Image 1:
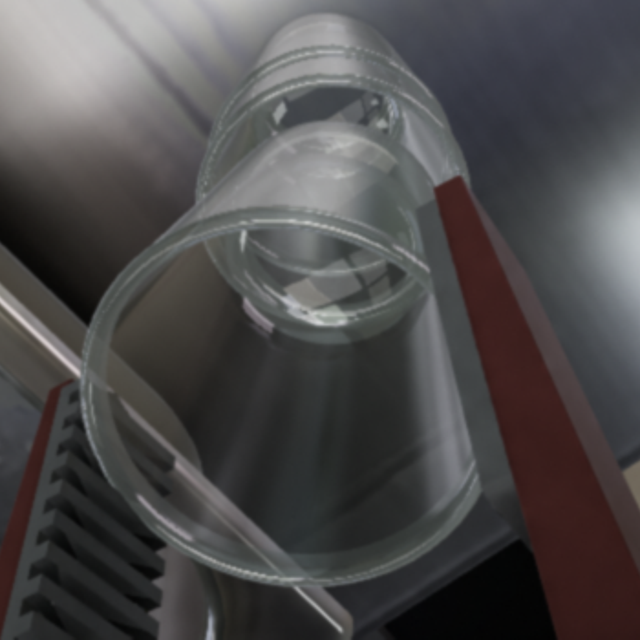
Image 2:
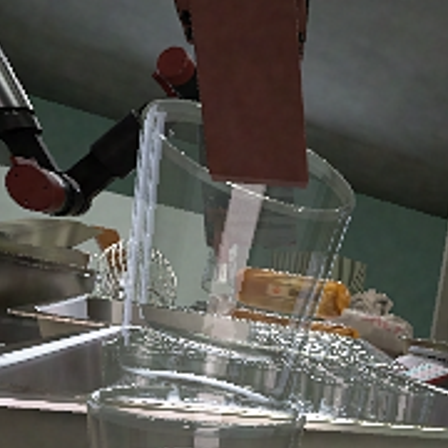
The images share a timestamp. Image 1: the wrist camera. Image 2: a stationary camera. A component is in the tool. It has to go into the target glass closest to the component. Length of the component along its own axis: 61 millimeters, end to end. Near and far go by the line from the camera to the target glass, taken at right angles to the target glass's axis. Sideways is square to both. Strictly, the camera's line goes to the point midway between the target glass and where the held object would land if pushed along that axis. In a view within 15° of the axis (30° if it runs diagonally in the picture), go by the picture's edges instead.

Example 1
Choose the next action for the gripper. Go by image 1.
Swing the component's tail end 7° right and 3° to the far side, pivoting on its leading end. Then guide it straight in.
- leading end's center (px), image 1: (334, 222)
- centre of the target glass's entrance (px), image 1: (334, 208)
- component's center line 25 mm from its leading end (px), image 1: (318, 284)
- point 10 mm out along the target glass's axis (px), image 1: (335, 232)
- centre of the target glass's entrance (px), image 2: (207, 403)
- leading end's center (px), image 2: (206, 386)
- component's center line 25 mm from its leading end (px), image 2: (227, 295)
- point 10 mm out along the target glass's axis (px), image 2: (210, 366)
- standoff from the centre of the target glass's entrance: 4.3 mm
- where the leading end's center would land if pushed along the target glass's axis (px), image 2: (204, 402)
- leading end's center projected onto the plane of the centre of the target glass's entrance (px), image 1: (333, 212)
